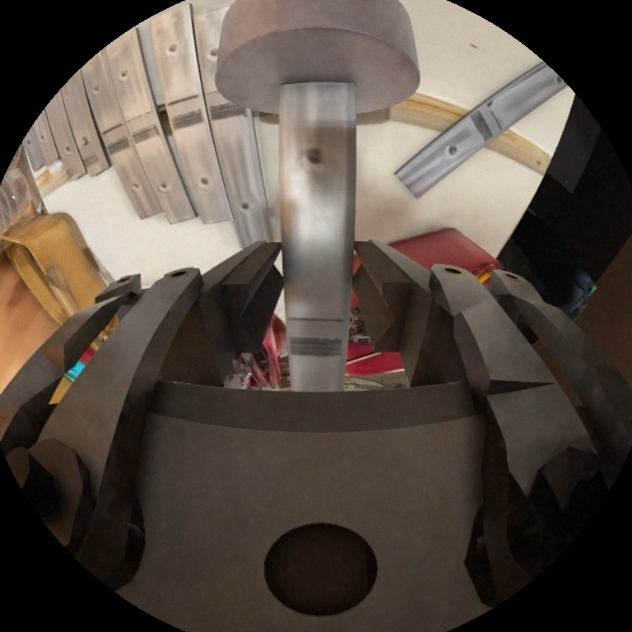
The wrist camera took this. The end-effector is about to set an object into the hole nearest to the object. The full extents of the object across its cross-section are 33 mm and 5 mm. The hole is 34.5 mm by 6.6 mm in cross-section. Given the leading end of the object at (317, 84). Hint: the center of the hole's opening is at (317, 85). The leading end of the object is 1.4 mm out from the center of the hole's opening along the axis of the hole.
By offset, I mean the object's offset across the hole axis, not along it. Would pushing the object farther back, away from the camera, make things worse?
No
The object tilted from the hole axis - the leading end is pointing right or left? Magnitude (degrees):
right, 1°
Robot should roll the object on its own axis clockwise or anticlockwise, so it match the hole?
clockwise
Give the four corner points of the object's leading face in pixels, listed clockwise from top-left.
(279, 84), (355, 83), (354, 88), (281, 89)
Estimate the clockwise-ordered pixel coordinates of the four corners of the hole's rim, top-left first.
(278, 83), (356, 83), (354, 89), (280, 89)
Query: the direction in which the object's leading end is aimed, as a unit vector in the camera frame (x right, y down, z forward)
[0.00, -0.89, -0.46]
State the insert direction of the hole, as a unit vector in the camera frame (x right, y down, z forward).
[-0.01, -0.89, -0.46]
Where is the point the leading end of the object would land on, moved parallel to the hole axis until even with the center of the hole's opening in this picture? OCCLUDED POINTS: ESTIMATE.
(317, 82)
